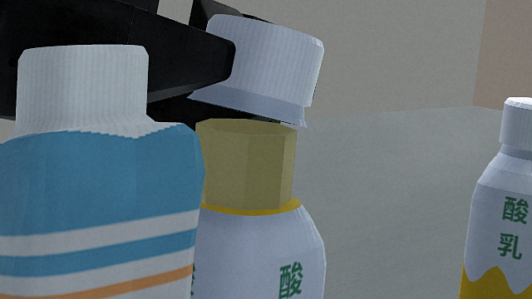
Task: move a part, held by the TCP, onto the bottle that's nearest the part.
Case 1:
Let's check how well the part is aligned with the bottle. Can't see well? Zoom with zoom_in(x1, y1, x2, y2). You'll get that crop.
zoom_in(160, 0, 360, 200)
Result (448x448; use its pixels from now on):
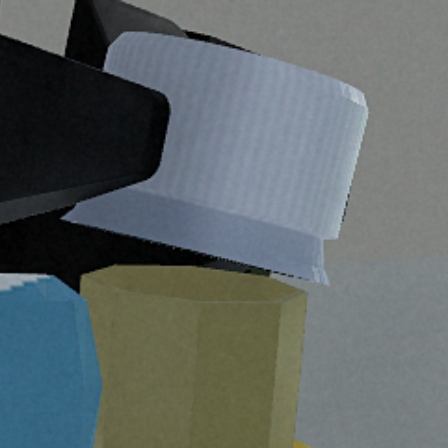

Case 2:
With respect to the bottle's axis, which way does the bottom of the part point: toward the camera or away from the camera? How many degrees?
toward, 8.8°

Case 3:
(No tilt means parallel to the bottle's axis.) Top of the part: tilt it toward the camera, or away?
Toward

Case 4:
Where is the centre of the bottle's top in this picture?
(194, 283)

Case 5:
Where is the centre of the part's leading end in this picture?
(196, 252)

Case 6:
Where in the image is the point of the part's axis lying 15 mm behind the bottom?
(222, 146)

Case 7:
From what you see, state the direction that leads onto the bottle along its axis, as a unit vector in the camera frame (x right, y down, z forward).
[-0.09, 0.98, 0.19]

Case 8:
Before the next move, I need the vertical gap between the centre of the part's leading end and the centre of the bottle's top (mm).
4.3 mm

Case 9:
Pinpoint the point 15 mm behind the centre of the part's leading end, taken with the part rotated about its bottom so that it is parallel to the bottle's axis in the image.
(205, 144)

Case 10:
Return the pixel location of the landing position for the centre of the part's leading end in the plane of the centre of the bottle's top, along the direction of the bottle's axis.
(193, 283)

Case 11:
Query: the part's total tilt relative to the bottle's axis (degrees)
12.7°
